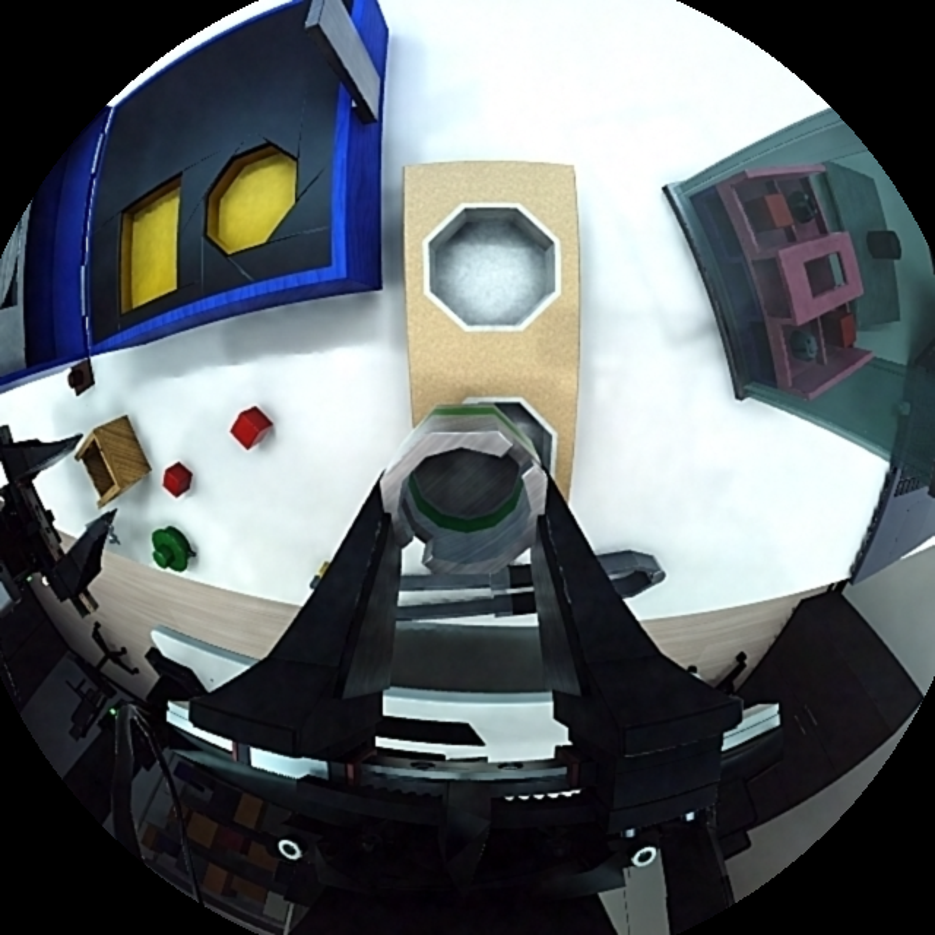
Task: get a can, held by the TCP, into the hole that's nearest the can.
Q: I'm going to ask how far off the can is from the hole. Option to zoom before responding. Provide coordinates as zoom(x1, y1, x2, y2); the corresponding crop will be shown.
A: zoom(340, 300, 610, 570)
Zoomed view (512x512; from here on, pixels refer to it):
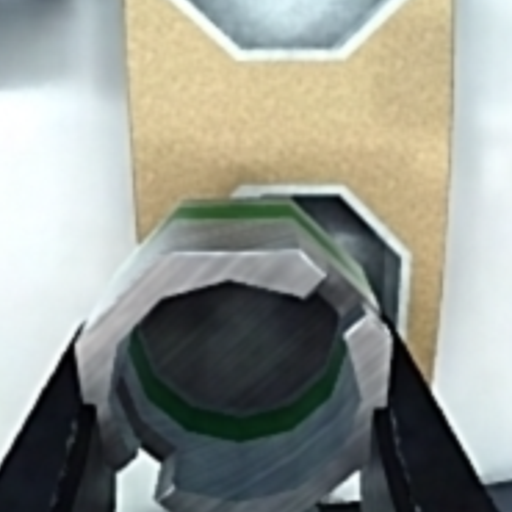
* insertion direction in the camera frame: [0.03, -0.39, 0.92]
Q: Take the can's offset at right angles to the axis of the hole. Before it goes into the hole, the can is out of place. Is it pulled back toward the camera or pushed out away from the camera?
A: Pulled back
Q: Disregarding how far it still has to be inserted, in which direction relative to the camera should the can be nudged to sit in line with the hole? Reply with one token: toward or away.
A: away
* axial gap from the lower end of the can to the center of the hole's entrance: 18.0 mm
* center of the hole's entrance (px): (292, 301)
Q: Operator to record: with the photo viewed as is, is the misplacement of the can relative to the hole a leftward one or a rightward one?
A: Leftward
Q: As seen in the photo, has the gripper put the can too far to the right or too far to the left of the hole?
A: It has put it too far to the left.
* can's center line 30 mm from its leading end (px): (233, 401)
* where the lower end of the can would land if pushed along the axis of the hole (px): (242, 280)
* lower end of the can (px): (239, 314)
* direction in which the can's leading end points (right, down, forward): [0.02, -0.39, 0.92]
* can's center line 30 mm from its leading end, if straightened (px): (231, 401)
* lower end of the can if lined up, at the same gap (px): (296, 338)
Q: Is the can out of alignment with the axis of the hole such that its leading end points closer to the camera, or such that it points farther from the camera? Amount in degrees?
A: 0°
